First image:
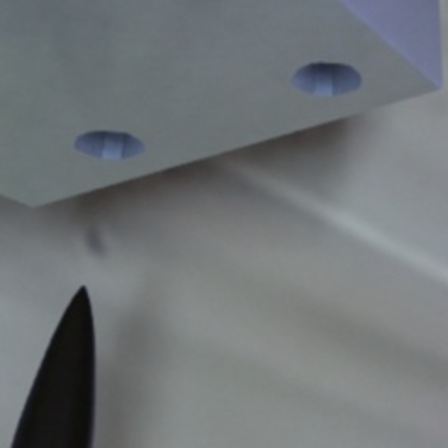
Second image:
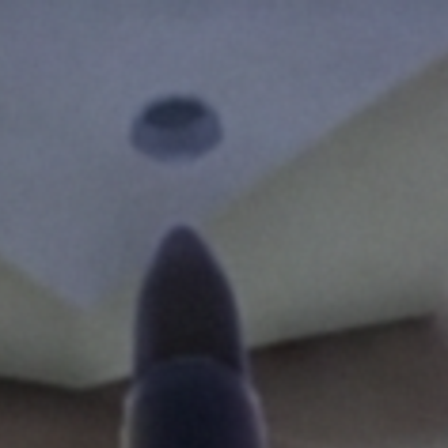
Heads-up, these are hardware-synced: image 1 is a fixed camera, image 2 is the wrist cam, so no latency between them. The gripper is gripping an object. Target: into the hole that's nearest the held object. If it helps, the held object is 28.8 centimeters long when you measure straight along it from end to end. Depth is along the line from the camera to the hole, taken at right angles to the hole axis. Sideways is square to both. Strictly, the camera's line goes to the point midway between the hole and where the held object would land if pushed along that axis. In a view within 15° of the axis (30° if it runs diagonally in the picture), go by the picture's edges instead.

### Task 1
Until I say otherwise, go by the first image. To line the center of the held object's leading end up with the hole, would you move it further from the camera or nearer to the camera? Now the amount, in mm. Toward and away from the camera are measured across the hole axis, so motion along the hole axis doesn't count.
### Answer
2.9 mm nearer
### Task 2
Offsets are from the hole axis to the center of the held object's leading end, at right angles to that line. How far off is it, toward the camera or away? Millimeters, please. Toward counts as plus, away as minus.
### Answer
-2.9 mm
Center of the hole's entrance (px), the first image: (109, 145)
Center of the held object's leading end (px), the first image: (83, 286)
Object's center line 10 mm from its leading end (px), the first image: (67, 368)
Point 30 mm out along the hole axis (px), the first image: (75, 377)
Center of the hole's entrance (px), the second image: (175, 129)
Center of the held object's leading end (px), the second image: (181, 224)
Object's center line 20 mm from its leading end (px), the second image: (187, 318)
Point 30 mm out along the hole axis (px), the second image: (198, 252)
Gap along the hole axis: 18.2 mm
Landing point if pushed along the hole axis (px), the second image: (168, 152)
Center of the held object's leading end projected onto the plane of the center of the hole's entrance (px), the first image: (103, 153)
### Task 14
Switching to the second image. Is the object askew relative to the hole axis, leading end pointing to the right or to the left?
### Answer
Right
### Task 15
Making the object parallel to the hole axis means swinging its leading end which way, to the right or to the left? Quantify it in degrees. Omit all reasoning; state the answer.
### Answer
2° left
